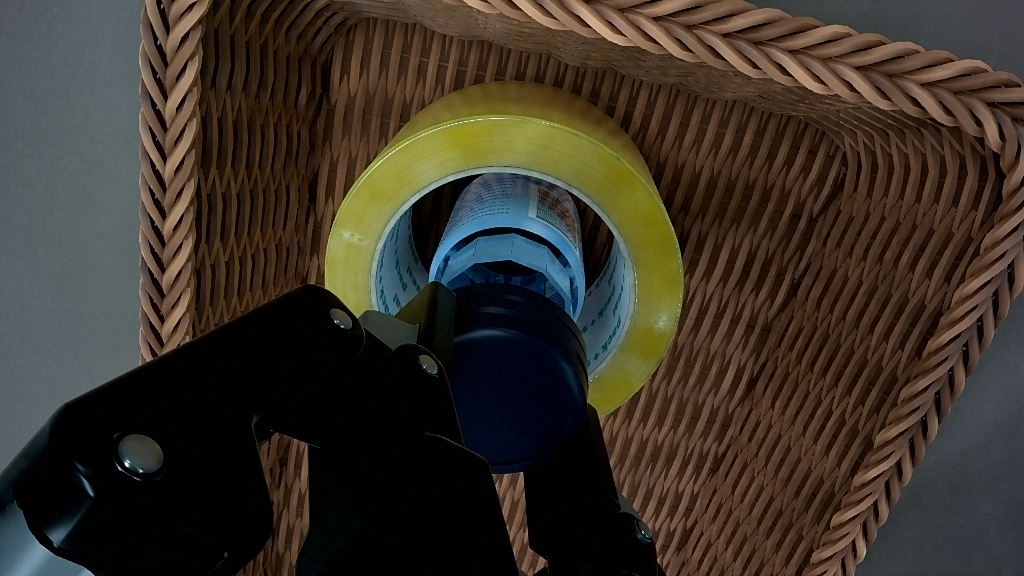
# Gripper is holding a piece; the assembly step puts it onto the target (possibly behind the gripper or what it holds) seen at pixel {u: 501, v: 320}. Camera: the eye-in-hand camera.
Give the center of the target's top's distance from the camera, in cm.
19.9 cm
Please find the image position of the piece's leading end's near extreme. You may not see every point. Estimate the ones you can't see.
(508, 282)
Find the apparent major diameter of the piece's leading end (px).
179
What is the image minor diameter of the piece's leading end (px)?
141
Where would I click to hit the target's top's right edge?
(572, 331)
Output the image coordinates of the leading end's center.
(497, 356)
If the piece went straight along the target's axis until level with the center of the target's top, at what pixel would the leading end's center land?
(502, 321)
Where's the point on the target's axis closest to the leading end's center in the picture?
(496, 356)
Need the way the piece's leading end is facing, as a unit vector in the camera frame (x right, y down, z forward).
[0.08, -0.54, 0.84]
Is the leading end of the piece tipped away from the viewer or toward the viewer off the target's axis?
toward
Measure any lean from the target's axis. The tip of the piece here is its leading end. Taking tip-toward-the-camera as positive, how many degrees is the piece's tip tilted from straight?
8 degrees
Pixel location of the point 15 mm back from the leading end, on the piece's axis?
(491, 396)
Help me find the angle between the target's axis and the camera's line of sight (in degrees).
28
